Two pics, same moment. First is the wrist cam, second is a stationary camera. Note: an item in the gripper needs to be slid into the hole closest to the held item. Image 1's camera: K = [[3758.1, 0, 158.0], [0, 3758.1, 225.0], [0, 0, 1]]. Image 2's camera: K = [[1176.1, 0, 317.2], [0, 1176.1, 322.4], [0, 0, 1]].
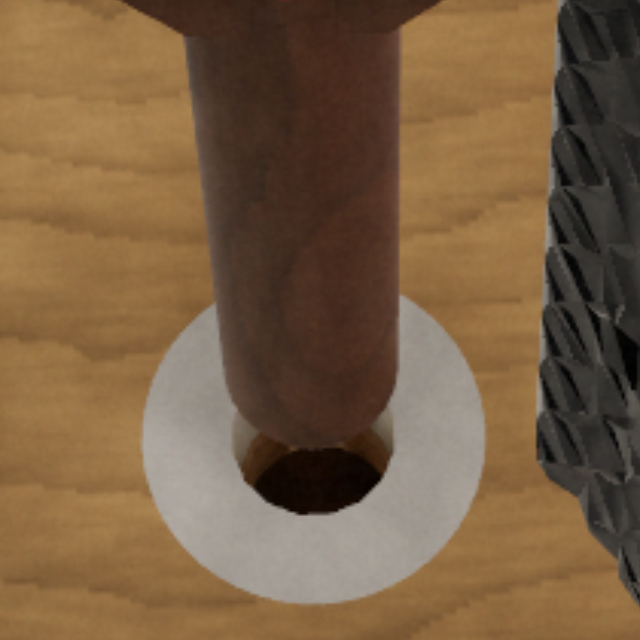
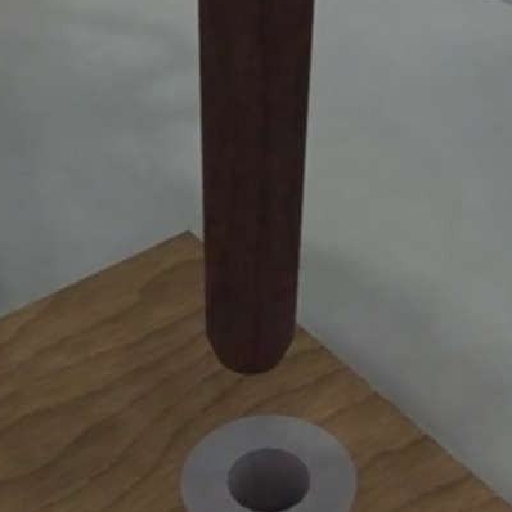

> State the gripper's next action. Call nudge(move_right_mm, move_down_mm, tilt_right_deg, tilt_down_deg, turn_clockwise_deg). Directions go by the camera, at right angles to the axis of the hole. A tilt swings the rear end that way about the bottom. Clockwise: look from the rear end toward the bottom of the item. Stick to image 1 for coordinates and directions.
nudge(-0.5, -2.8, 0, 4, 0)
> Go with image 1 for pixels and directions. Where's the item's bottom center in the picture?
(312, 385)
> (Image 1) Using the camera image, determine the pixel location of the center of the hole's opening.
(313, 436)
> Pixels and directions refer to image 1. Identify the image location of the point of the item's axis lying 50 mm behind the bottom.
(293, 62)
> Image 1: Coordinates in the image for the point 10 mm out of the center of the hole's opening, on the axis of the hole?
(309, 397)
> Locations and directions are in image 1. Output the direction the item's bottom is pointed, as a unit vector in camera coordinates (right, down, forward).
[0.06, 0.37, 0.93]
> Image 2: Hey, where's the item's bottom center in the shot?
(250, 350)
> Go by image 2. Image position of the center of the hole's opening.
(268, 479)
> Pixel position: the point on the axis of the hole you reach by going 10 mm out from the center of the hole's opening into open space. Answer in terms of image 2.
(268, 431)
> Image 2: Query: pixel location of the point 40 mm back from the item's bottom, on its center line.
(254, 79)
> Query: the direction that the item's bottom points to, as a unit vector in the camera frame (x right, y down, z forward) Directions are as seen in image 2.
[-0.05, 0.69, 0.72]
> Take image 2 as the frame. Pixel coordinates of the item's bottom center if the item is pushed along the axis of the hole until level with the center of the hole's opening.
(253, 469)
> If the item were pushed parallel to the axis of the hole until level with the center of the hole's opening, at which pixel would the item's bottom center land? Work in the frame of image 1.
(320, 475)
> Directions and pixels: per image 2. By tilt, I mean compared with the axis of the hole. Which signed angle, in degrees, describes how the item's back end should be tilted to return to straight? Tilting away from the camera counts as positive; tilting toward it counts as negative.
+3°
